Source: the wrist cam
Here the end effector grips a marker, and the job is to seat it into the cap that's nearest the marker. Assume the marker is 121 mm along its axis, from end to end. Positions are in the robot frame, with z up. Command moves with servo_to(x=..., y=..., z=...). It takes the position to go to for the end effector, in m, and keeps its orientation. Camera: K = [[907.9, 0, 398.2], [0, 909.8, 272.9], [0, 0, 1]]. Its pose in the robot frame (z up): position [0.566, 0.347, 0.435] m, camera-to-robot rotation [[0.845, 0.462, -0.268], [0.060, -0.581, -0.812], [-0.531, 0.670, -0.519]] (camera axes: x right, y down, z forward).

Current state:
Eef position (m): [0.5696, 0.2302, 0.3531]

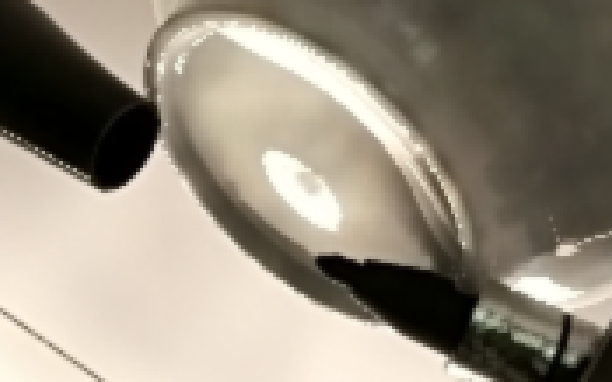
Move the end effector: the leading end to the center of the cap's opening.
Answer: servo_to(x=0.5367, y=0.2355, z=0.3552)
